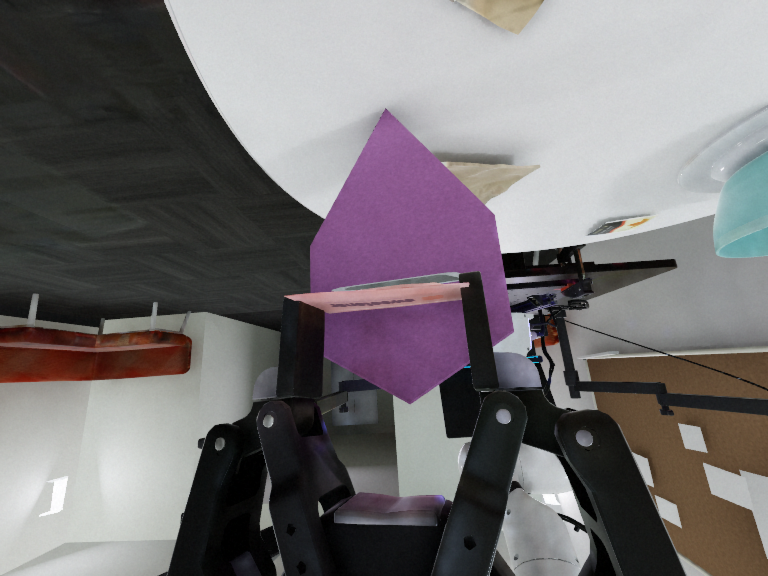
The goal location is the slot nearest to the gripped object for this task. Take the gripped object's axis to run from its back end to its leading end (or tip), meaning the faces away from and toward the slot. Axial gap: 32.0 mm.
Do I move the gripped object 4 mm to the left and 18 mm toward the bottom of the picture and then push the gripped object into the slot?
No. That move goes the wrong way. Shift the gripped object 4 mm to the left and 18 mm toward the top of the picture. Then push it straight in.
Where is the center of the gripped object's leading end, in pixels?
(393, 307)
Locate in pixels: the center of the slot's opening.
(400, 284)
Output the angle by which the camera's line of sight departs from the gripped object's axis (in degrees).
17 degrees
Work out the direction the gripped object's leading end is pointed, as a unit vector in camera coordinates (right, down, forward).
[0.27, 0.23, 0.94]
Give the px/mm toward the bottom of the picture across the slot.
1.8
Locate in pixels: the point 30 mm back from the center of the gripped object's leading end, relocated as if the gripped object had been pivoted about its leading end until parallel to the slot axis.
(373, 293)
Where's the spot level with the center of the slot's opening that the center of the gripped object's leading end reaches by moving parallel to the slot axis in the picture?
(407, 316)
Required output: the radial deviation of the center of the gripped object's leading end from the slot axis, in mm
18 mm
